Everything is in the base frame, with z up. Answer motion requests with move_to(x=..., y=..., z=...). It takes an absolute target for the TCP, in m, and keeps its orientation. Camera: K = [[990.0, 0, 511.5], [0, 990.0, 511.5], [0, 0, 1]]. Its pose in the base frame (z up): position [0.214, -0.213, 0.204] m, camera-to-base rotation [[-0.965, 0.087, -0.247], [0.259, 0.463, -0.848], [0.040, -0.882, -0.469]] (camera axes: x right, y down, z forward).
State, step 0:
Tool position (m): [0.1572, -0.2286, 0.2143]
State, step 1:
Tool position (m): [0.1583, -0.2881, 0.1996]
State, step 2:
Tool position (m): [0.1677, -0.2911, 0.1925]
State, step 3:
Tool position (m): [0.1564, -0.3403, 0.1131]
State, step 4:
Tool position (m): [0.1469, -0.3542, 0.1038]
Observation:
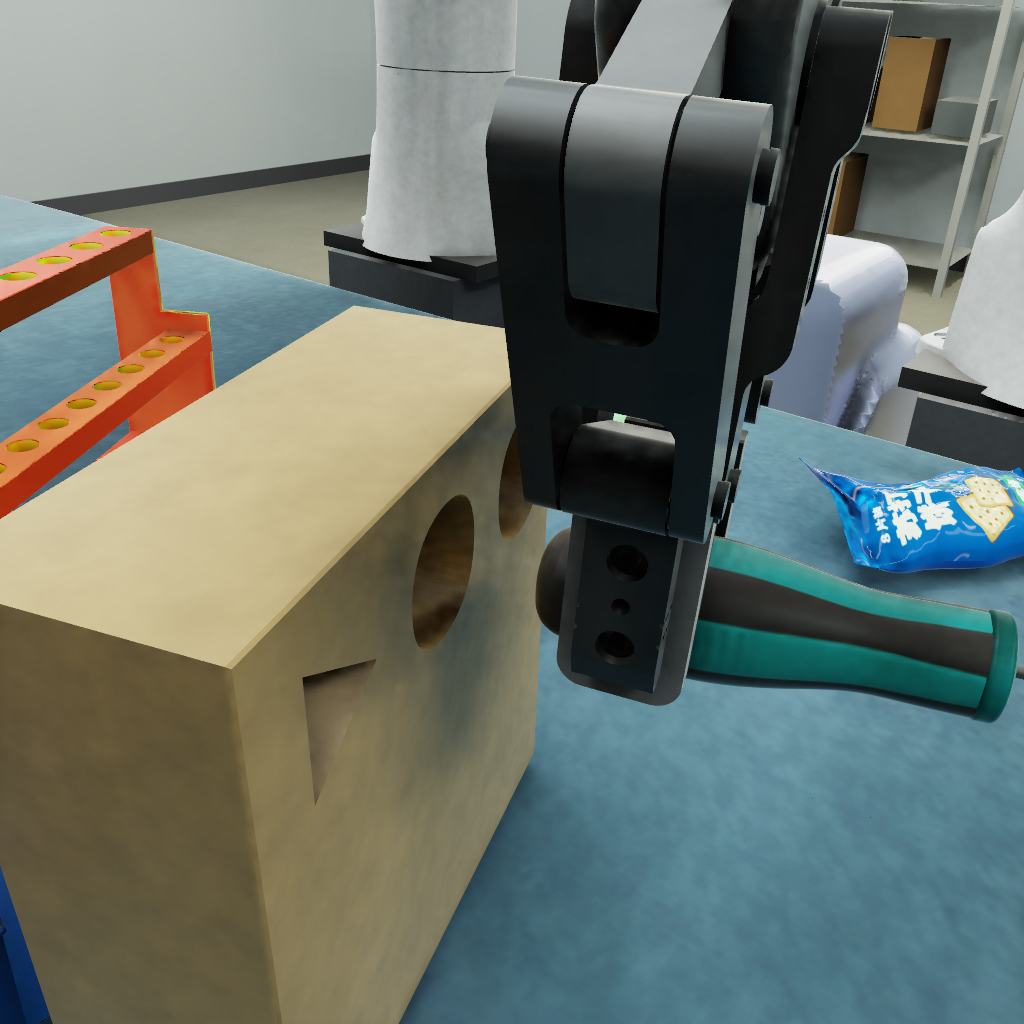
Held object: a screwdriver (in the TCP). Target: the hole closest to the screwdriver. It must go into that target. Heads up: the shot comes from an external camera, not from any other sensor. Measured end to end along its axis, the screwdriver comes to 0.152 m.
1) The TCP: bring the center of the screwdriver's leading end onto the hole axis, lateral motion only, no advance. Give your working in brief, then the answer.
Now at [0.1469, -0.3542, 0.1038]
Move by [0.0032, 0.0045, -0.0008]
x: 0.1469 + 0.0032 = 0.1501
y: -0.3542 + 0.0045 = -0.3497
z: 0.1038 - 0.0008 = 0.1030
=> move_to(x=0.1501, y=-0.3497, z=0.1030)
